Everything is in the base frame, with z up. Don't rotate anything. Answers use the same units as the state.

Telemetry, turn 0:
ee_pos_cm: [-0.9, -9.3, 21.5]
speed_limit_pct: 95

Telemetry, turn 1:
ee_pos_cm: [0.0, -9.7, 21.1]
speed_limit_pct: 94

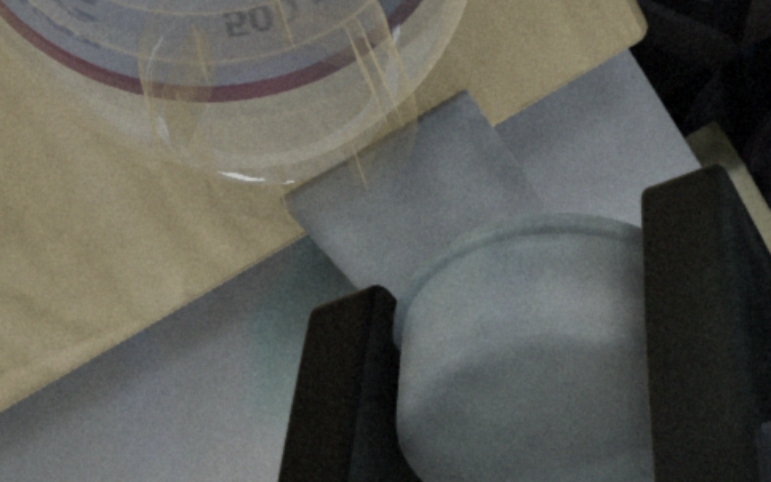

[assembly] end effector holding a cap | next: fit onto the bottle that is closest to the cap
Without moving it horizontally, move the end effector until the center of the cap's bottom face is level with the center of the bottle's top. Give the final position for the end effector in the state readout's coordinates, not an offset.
[0.0, -9.7, 18.3]
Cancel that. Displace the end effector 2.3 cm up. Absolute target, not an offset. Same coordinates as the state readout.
[0.0, -9.7, 23.4]
